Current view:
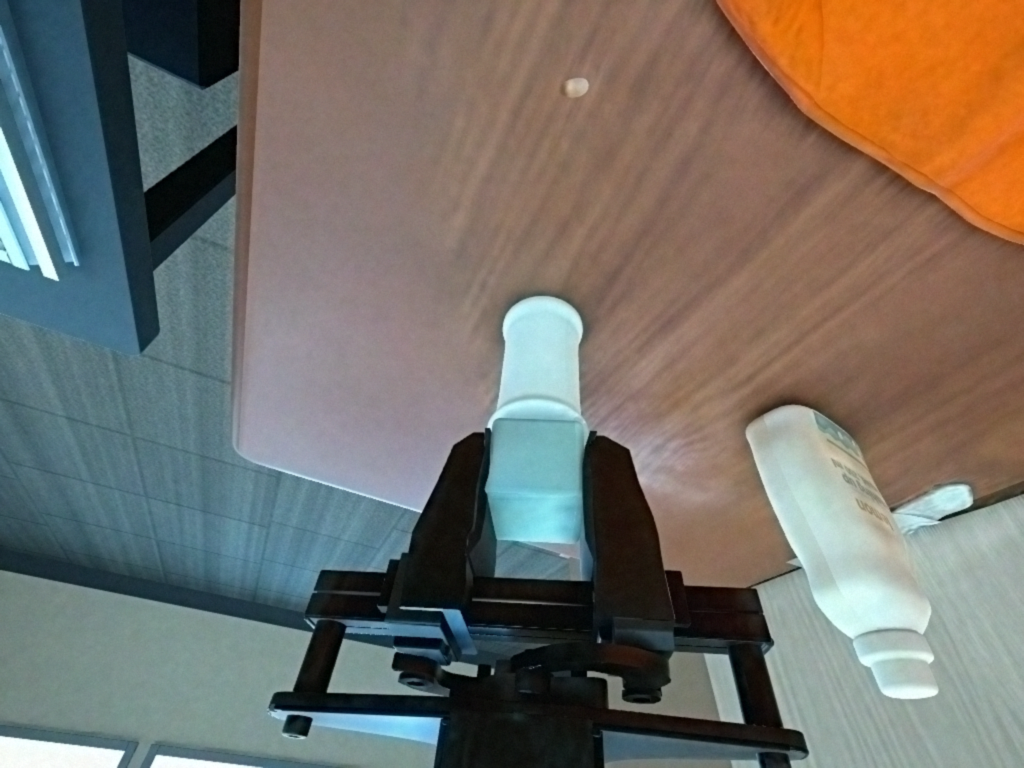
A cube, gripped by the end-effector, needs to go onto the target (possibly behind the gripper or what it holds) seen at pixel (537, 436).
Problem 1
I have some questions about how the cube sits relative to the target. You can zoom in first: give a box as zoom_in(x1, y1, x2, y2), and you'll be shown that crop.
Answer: zoom_in(460, 360, 650, 550)
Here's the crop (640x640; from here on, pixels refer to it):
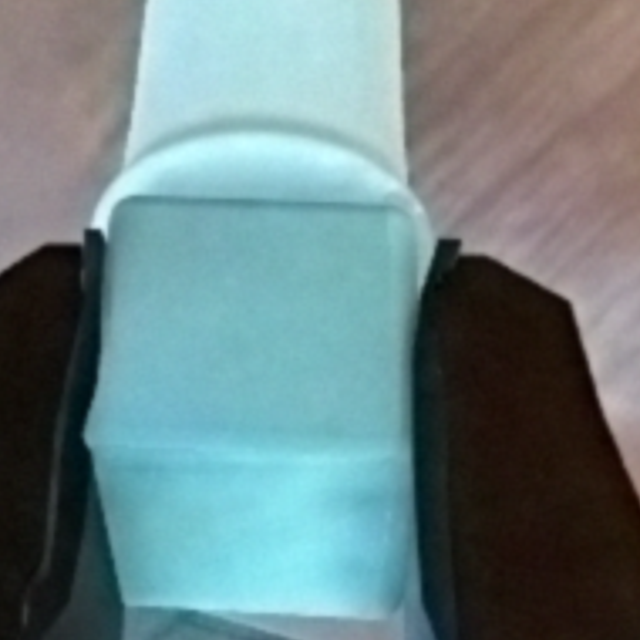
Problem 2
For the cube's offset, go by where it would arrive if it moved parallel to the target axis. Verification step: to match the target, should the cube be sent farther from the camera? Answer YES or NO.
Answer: NO
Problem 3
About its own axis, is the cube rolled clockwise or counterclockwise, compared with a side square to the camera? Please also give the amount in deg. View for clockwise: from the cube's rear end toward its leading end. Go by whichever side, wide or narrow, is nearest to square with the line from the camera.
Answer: 1° counterclockwise
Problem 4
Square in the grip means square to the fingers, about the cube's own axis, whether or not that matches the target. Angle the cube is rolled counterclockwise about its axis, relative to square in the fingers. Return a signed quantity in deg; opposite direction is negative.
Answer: -3
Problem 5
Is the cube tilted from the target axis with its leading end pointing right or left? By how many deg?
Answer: 0°
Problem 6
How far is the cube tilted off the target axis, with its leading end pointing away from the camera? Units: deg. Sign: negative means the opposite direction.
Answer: 1
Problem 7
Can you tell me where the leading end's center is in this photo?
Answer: (261, 281)
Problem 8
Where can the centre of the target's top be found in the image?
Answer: (260, 257)
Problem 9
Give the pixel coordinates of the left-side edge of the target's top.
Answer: (89, 248)
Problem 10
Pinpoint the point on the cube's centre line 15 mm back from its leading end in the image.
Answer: (254, 432)
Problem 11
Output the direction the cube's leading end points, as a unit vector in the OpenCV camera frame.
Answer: [0.07, -0.72, 0.69]
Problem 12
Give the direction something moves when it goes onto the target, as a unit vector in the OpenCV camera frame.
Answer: [0.08, -0.73, 0.68]
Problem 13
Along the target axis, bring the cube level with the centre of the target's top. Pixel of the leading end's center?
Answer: (261, 270)
